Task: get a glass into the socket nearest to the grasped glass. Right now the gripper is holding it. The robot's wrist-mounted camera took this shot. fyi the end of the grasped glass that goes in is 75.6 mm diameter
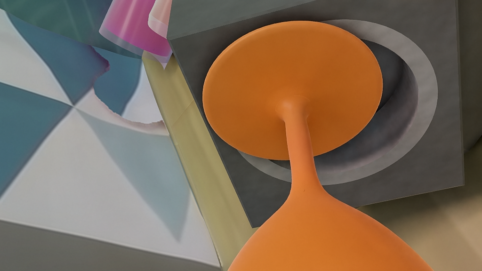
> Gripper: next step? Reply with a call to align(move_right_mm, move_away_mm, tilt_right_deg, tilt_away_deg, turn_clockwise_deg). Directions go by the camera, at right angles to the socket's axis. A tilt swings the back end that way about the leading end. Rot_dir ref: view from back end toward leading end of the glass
align(14.9, 15.9, 0, -3, 0)
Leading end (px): (291, 96)
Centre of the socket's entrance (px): (330, 112)
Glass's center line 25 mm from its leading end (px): (298, 137)
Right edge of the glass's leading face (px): (381, 78)
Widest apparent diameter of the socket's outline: 178 px
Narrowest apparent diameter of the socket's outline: 134 px
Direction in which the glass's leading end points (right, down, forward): [-0.04, -0.70, 0.71]
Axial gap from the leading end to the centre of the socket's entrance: 3.3 mm
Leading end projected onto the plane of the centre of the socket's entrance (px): (291, 91)
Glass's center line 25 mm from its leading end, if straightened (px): (297, 135)
